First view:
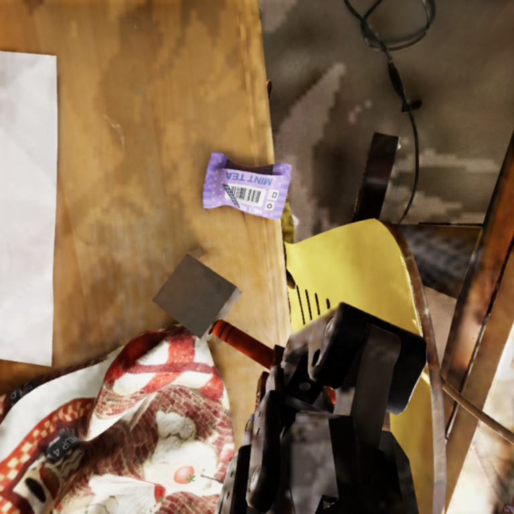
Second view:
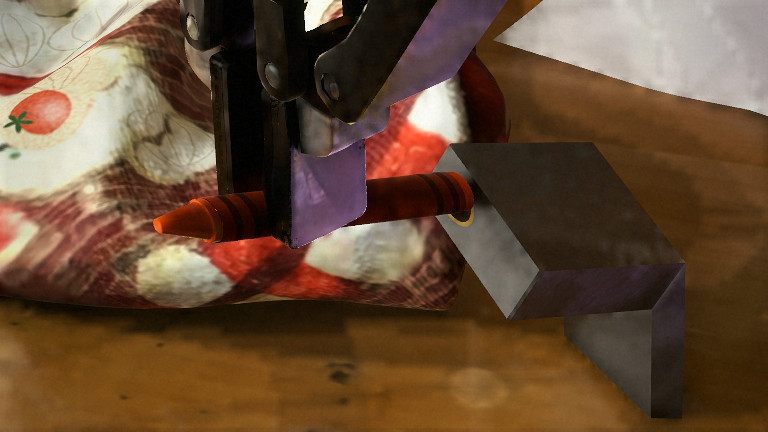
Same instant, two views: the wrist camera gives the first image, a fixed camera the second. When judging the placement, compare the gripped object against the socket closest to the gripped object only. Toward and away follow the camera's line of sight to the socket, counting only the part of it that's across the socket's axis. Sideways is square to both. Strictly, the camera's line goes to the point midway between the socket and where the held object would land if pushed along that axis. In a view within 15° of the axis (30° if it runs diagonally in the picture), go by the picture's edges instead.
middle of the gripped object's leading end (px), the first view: (216, 326)
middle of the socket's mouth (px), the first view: (213, 327)
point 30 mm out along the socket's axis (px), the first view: (247, 353)
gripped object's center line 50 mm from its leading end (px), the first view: (280, 365)
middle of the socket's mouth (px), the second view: (455, 199)
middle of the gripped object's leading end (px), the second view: (460, 190)
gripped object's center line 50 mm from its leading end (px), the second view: (300, 209)
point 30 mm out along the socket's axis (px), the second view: (357, 202)
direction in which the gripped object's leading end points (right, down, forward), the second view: [0.72, -0.09, 0.69]
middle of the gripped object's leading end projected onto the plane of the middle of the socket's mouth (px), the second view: (470, 190)
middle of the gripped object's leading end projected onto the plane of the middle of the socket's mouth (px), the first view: (213, 323)
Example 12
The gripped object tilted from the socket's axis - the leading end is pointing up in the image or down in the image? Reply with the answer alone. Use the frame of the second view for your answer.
up
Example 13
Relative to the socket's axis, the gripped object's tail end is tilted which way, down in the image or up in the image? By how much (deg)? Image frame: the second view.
down, 3°
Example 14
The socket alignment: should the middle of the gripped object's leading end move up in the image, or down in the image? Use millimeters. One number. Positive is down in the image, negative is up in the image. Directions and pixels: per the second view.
+2
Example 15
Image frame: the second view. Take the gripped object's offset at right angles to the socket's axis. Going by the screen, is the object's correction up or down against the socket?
The correction is down on the screen.
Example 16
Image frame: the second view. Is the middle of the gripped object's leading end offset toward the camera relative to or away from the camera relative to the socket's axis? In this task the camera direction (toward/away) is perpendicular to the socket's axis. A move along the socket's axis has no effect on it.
toward
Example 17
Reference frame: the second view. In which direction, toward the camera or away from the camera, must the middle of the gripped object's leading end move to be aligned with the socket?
away
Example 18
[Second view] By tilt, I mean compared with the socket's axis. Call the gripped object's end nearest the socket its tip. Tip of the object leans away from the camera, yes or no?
Yes
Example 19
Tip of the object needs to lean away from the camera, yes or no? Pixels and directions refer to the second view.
No
